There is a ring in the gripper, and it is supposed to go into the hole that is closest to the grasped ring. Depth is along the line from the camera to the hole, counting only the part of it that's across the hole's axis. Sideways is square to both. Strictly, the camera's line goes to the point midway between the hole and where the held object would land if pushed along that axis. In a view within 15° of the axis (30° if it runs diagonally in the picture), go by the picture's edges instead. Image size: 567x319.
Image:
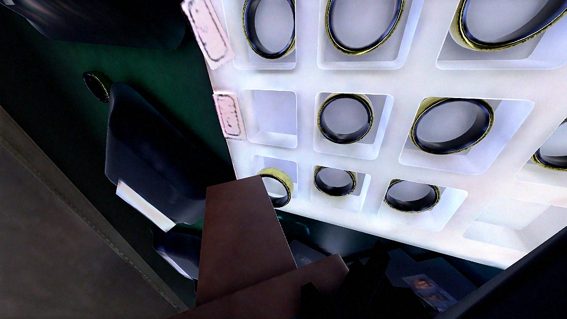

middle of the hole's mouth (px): [274, 177]
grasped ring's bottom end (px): [274, 184]
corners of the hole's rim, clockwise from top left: [250, 154], [296, 162], [297, 198], [257, 189]
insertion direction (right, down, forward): [0.35, -0.55, 0.76]
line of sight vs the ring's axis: 43°

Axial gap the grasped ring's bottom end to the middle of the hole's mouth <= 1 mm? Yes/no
no
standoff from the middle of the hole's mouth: 4.3 mm
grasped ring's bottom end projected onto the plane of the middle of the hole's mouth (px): [277, 179]
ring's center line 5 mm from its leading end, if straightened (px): [271, 190]

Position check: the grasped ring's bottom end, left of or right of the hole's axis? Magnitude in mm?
right, 1.9 mm

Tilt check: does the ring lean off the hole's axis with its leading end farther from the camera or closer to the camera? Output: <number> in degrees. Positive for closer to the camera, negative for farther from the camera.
-6
